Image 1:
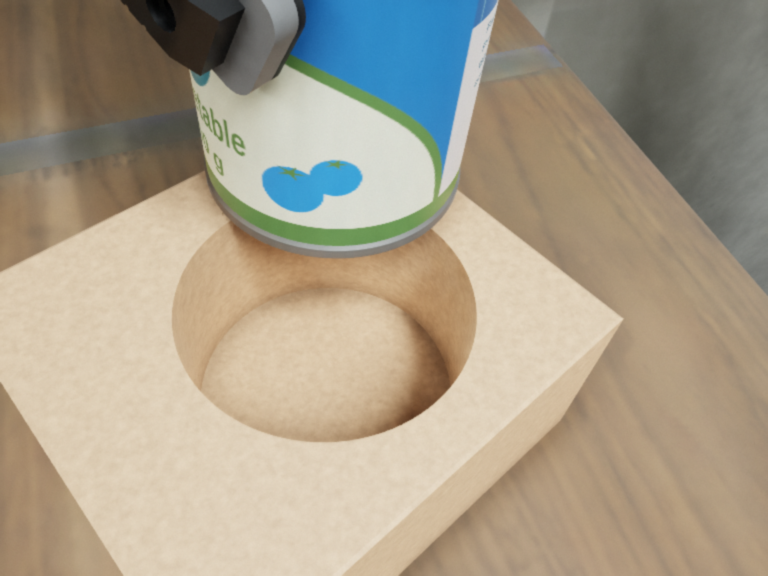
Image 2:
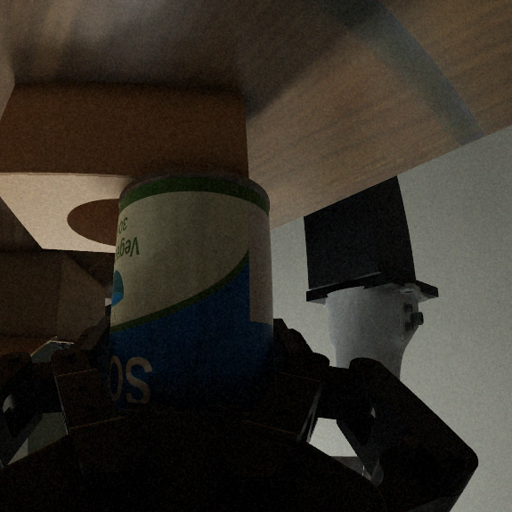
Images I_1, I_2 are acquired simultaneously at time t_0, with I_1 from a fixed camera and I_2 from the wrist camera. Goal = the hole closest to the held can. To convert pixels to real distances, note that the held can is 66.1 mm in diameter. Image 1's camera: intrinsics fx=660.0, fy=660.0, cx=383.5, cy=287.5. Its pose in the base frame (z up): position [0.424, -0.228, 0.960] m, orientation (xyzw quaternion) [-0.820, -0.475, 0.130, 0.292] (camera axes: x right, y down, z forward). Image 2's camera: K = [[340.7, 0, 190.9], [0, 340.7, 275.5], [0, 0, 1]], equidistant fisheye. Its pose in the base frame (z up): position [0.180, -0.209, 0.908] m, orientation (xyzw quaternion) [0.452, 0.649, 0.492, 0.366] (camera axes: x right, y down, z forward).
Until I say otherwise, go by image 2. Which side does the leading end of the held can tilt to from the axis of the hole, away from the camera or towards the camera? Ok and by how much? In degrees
1° towards
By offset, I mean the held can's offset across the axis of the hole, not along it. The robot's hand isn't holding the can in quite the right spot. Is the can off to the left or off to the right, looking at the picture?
It's off to the right.
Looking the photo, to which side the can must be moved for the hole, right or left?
Left
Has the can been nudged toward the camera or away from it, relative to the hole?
Toward it
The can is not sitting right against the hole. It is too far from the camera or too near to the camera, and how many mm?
Too near to the camera, by 33 mm.
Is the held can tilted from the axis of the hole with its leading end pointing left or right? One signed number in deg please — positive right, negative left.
-1
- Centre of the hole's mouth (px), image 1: (327, 301)
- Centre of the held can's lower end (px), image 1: (334, 162)
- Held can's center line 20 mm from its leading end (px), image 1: (336, 99)
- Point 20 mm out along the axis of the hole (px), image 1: (326, 242)
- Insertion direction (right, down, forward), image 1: [-0.06, 0.60, 0.80]
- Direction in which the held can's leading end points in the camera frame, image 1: [-0.08, 0.60, 0.80]
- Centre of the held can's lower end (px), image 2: (194, 205)
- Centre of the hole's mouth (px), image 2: (129, 227)
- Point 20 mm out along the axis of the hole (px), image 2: (126, 263)
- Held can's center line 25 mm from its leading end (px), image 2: (193, 259)
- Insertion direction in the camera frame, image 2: [0.03, -0.97, 0.25]
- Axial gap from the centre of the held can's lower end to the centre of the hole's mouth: 1 mm
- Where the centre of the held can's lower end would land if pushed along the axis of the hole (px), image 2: (194, 204)
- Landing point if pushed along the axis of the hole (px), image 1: (334, 164)
